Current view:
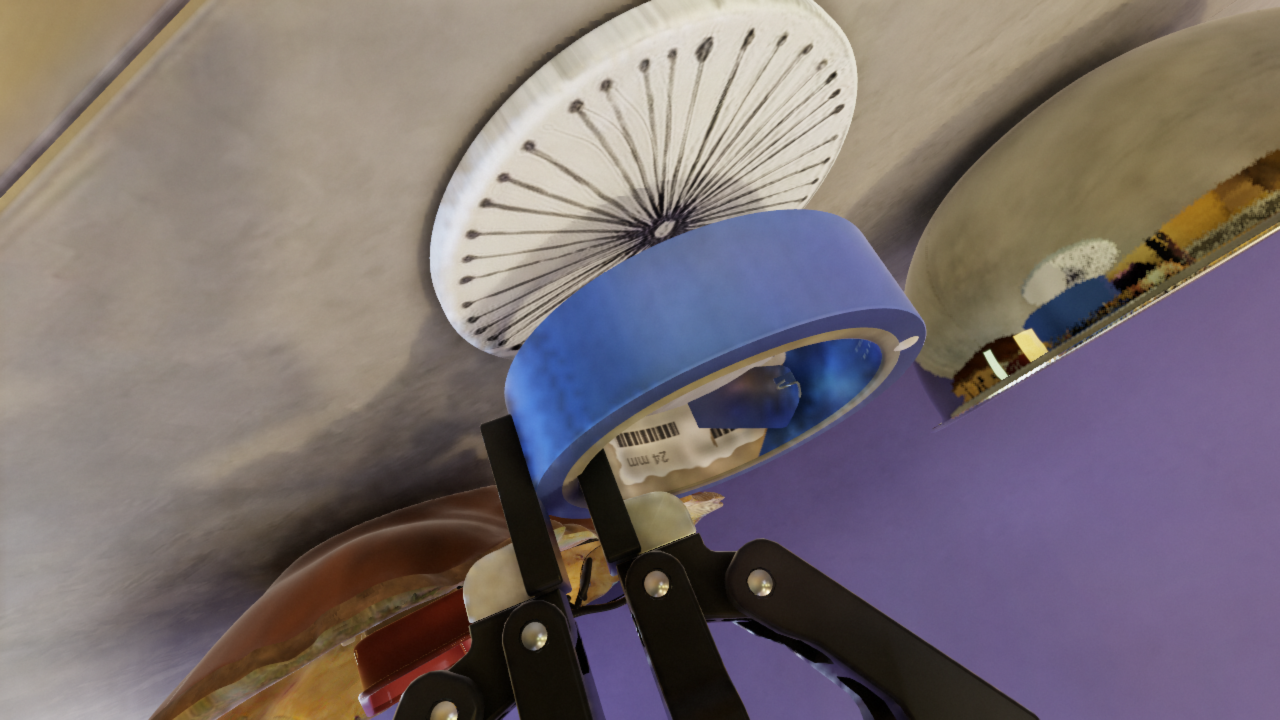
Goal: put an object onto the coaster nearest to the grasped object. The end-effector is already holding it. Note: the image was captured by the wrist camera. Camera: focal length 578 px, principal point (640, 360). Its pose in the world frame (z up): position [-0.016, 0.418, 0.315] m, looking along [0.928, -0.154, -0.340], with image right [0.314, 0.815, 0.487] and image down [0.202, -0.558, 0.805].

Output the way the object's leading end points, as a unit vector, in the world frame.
[0.11, 0.11, -0.99]

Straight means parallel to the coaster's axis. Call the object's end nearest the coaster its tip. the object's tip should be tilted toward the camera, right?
yes

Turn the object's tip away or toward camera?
toward

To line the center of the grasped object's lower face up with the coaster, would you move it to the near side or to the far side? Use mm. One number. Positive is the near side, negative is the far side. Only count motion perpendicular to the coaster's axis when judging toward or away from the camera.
+19

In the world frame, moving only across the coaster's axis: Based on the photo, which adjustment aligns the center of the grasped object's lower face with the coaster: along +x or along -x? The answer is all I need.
-x

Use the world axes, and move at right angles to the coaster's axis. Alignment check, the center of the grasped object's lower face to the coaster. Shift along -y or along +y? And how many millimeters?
+y, 11 mm

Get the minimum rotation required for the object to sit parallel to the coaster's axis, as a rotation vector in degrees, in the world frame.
[-6, 7, 0]
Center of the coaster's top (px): (664, 231)
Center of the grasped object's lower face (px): (691, 348)
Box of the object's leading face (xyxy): [504, 208, 868, 437]
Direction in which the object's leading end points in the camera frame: [-0.36, -0.83, 0.43]
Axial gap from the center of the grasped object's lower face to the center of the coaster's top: 21 mm
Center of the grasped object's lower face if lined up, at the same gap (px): (712, 301)
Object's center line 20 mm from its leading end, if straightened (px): (734, 414)
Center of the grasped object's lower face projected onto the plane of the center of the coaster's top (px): (649, 284)
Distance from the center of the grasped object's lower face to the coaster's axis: 22 mm
